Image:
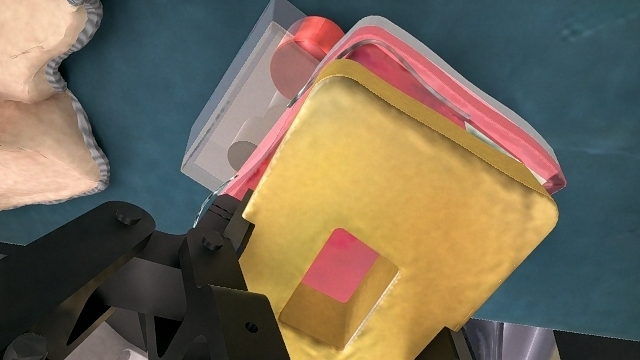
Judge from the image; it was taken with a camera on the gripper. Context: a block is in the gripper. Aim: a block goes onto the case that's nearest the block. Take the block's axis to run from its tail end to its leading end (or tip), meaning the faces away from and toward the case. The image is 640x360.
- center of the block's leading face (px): (341, 252)
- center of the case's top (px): (345, 223)
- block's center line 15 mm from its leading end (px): (338, 278)
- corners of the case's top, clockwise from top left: (365, 11), (574, 184), (334, 348), (178, 251)
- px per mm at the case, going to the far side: 2.1
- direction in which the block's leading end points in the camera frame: [0.10, -0.40, 0.91]
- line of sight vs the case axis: 40 deg
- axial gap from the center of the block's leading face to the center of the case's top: 16 mm
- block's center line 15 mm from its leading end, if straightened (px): (333, 285)
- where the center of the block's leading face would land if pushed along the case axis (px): (347, 222)
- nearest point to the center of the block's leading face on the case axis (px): (338, 253)
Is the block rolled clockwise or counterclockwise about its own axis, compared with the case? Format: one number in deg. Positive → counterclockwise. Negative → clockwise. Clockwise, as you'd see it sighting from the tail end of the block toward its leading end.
+8
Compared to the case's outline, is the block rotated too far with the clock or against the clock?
against
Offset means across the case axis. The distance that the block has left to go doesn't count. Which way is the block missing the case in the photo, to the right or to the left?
It's missing it to the right.
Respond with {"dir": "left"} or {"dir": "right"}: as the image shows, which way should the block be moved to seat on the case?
{"dir": "left"}
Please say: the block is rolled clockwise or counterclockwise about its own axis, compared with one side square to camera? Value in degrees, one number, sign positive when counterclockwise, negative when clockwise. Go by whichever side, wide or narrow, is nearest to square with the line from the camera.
-26
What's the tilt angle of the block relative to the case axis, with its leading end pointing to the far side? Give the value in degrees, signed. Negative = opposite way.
+11
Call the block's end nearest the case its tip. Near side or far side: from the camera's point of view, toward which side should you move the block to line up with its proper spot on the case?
Far side
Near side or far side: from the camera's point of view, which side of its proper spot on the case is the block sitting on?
Near side
